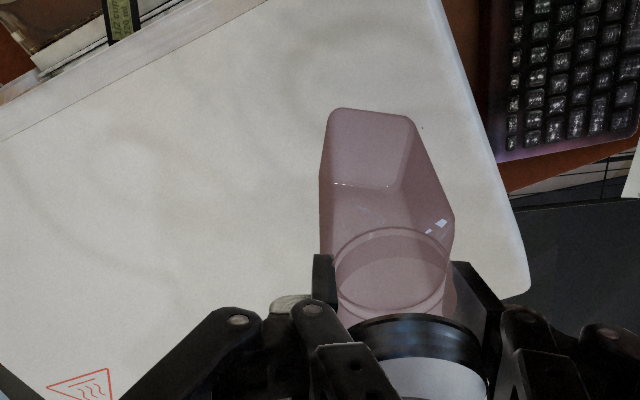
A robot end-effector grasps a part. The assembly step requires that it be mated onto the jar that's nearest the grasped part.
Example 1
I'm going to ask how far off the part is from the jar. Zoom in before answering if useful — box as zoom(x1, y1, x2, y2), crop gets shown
zoom(220, 120, 500, 400)
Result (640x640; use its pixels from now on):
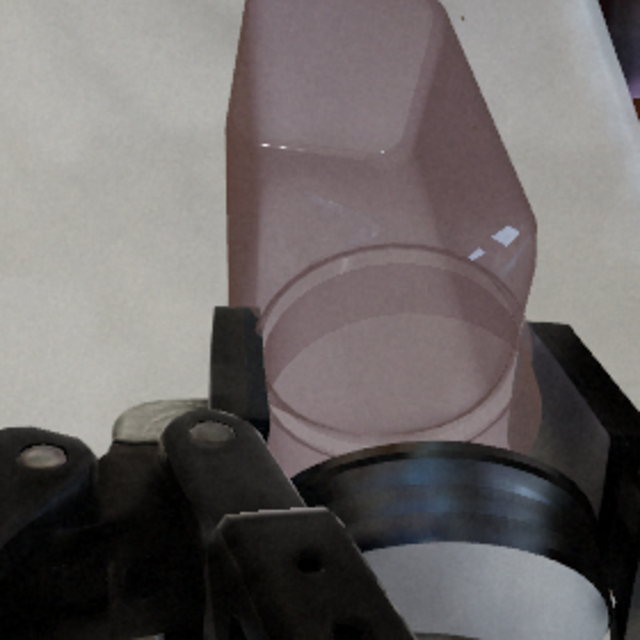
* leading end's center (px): (418, 541)
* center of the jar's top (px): (402, 423)
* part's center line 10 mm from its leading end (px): (427, 616)
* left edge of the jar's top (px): (264, 438)
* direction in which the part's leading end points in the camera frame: [0.03, -0.67, 0.74]
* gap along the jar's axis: 13.2 mm
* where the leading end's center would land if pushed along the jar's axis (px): (407, 463)
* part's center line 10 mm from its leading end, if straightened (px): (428, 608)
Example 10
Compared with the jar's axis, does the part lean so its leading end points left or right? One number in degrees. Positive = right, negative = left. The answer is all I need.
2
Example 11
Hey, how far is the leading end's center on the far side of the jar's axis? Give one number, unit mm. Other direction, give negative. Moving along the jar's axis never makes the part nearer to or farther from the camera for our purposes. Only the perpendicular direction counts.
7.8
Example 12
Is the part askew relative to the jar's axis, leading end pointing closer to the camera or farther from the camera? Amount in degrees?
10° closer
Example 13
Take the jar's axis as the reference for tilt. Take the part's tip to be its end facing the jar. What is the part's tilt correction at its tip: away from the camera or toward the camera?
The tip needs 10° away from the camera.
